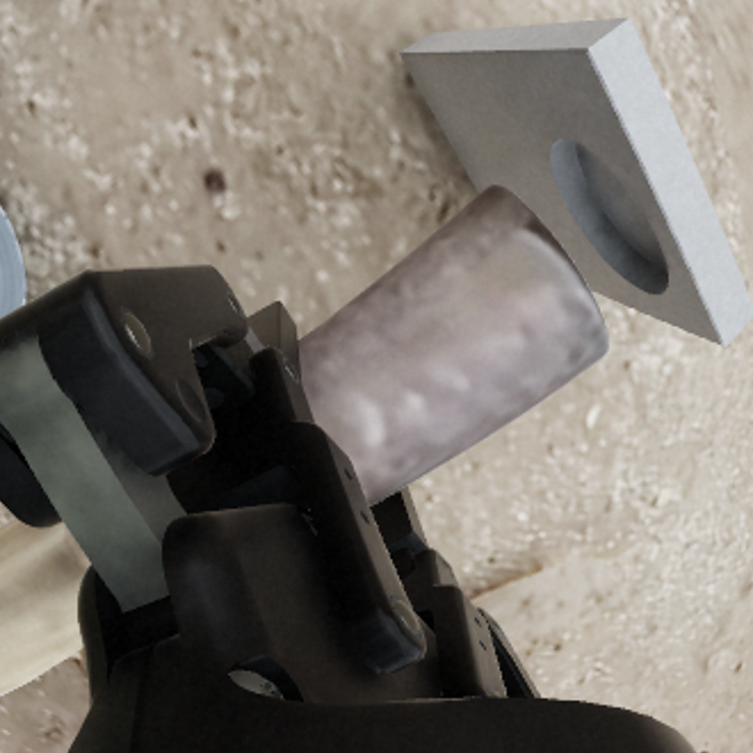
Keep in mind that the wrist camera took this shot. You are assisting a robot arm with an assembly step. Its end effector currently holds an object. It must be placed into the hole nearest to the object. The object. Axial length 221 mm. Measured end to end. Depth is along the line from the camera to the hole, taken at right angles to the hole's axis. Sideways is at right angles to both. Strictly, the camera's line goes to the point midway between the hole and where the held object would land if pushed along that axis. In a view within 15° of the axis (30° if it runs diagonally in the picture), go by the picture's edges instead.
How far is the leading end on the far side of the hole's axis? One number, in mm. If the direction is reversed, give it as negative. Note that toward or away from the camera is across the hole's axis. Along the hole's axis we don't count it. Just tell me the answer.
-14.4
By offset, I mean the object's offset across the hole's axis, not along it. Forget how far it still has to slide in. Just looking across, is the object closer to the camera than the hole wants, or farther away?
closer
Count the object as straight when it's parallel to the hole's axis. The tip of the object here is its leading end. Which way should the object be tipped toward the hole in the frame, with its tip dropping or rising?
rising
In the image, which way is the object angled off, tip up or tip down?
Tip down
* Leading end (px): [548, 271]
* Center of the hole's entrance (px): [607, 220]
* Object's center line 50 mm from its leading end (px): [391, 389]
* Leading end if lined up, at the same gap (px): [536, 281]
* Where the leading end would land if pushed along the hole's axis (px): [623, 206]
